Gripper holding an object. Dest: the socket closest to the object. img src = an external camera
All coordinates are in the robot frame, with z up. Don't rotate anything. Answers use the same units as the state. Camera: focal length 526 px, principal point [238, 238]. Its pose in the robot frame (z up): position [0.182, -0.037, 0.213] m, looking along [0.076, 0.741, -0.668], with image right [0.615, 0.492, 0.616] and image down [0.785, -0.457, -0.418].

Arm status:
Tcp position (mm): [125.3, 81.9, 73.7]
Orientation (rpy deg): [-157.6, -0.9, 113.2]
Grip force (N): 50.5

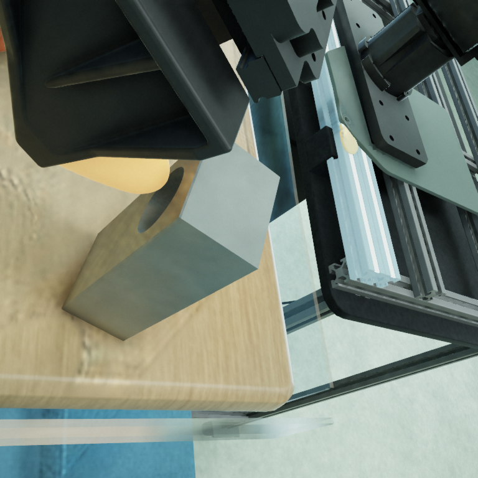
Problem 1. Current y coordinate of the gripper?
81.9
